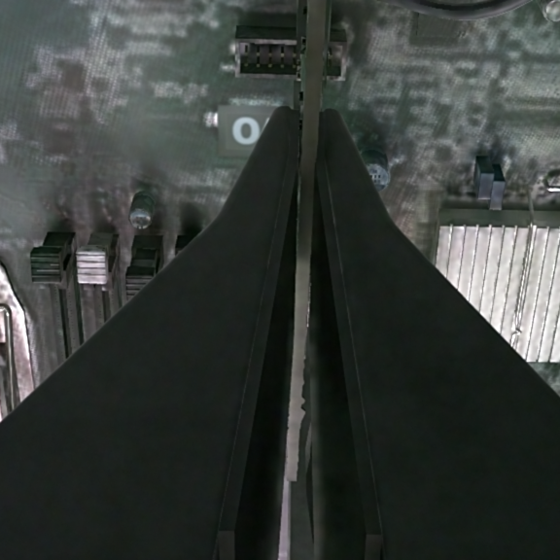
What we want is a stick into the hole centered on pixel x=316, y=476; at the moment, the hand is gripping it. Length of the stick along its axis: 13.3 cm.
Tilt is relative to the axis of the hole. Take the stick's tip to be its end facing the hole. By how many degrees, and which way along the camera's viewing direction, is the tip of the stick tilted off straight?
19.2° away from the camera
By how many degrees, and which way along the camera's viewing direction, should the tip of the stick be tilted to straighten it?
19.2° toward the camera
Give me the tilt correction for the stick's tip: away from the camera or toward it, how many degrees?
Toward the camera, 19.2°
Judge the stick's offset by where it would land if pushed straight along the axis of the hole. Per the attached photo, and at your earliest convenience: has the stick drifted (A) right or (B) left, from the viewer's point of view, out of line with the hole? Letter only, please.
B
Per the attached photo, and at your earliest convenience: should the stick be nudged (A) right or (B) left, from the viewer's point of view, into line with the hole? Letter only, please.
A
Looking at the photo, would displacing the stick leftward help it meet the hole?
No
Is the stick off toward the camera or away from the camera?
away from the camera
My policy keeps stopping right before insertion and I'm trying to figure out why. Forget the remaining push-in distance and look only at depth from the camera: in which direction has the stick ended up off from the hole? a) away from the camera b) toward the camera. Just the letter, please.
a
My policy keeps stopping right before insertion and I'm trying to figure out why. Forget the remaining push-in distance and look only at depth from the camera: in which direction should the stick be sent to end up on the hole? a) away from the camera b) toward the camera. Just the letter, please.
b
